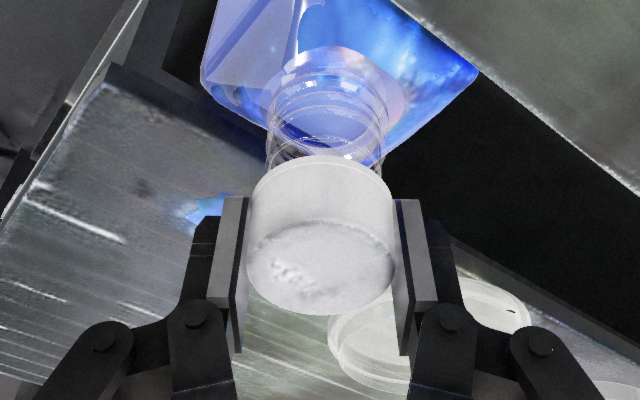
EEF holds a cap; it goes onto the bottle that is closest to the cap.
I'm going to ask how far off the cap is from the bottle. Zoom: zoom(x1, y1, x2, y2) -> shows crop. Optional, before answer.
zoom(210, 90, 460, 340)
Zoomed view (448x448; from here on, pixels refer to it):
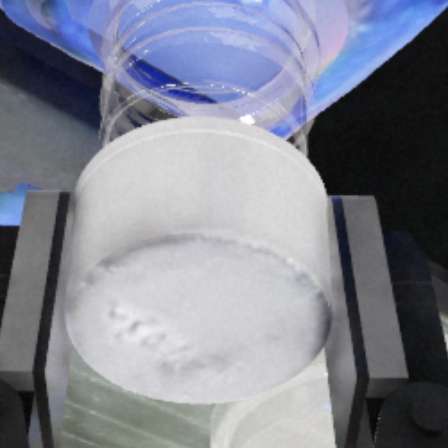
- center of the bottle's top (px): (201, 157)
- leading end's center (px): (200, 214)
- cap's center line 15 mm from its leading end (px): (198, 284)
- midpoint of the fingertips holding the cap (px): (199, 259)
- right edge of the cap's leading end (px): (327, 218)
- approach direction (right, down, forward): [0.04, -0.76, 0.65]
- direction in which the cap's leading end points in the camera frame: [0.02, -0.69, 0.72]
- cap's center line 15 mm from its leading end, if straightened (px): (196, 290)
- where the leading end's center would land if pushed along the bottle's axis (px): (202, 172)
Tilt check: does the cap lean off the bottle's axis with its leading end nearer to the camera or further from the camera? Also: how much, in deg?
6.0 degrees further
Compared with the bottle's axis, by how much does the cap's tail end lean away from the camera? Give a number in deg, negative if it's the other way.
-6.0
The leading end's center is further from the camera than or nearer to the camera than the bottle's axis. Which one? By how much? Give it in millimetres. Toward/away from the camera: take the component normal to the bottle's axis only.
3.8 mm further
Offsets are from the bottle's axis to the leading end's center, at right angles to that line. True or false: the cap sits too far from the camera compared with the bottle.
True
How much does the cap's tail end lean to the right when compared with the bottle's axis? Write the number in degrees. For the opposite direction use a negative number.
1.1
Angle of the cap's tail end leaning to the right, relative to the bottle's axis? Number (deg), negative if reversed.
1.1
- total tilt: 6.1 degrees
